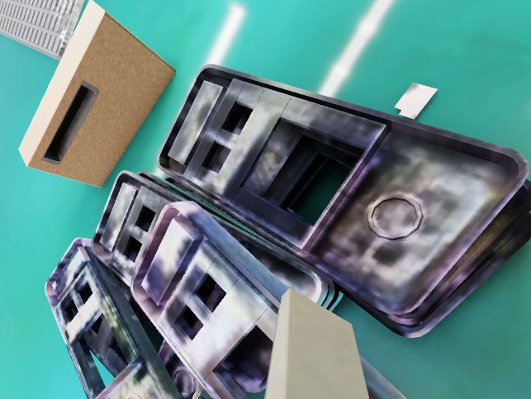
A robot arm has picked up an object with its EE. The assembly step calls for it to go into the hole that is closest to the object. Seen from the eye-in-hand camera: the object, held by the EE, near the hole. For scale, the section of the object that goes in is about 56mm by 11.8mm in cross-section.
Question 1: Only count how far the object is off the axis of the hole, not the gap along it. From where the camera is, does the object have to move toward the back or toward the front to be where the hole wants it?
back
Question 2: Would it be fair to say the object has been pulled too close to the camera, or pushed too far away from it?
pulled
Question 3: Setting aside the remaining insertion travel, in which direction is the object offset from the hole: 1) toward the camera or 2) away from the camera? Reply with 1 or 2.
1
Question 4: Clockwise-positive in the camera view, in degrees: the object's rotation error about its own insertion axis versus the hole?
-16°
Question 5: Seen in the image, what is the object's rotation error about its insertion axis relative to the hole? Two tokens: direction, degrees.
anticlockwise 16
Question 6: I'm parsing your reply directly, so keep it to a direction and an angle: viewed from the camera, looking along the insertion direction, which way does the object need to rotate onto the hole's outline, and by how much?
clockwise 16°
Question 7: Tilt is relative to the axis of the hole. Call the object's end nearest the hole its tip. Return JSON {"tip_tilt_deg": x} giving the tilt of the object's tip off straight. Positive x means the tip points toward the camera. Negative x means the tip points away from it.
{"tip_tilt_deg": 3}
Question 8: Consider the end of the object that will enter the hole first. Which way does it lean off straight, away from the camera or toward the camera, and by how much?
Toward the camera, 3°
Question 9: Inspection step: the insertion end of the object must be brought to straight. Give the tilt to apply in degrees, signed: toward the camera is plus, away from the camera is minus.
-3°
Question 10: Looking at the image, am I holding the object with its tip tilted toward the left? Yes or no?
Yes
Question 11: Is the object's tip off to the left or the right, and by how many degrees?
The left, 7°
